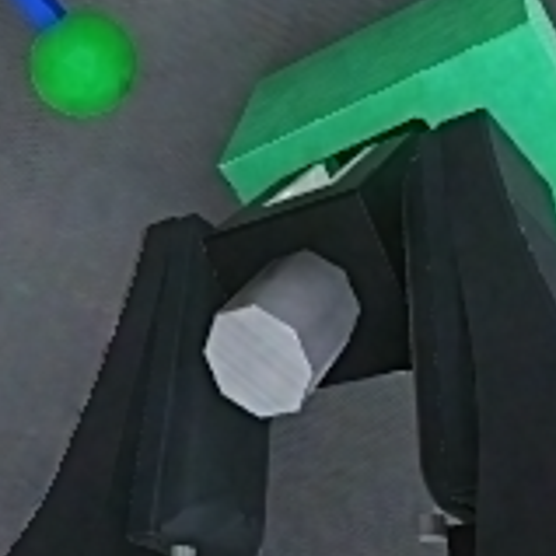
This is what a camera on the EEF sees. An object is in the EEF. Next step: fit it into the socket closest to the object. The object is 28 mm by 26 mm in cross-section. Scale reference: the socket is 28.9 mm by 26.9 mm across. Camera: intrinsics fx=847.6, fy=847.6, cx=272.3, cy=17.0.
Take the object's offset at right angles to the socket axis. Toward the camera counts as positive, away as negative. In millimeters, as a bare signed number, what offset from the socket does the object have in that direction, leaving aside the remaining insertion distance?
2.3
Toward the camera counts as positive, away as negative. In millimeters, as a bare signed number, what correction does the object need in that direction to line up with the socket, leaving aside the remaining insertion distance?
-2.3
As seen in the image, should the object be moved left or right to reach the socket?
Right
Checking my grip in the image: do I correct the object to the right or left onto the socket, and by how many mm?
Right, 1.4 mm
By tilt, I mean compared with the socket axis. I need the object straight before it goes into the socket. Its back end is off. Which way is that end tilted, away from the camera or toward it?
Toward the camera.
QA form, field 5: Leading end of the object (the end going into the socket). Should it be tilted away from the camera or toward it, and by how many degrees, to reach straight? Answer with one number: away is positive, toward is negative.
-10°
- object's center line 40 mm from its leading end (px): (279, 335)
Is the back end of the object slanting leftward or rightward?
It slants leftward.
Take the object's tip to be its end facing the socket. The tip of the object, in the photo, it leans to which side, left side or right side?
right
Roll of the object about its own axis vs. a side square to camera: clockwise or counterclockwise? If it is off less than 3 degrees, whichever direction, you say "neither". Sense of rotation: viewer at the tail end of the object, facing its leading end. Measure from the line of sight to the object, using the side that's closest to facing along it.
clockwise
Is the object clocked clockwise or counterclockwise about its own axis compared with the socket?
clockwise
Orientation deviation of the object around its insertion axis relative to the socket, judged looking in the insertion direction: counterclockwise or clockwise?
clockwise
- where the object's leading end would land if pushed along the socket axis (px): (381, 192)
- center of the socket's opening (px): (387, 204)
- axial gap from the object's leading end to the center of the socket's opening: 9.4 mm
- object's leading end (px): (377, 222)
